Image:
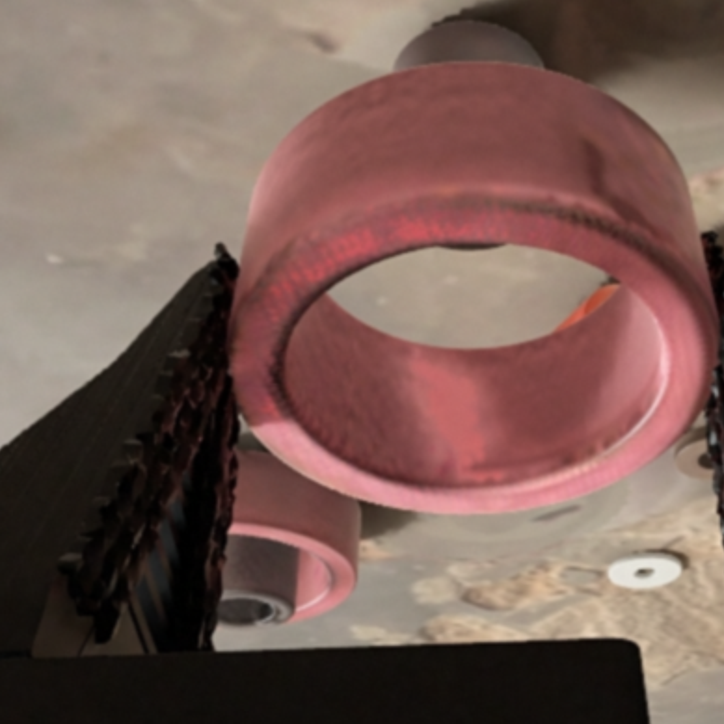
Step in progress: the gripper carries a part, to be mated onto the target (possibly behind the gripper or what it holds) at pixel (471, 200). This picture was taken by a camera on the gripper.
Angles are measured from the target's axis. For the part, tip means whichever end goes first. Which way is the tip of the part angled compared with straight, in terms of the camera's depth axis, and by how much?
Away from the camera, 6°
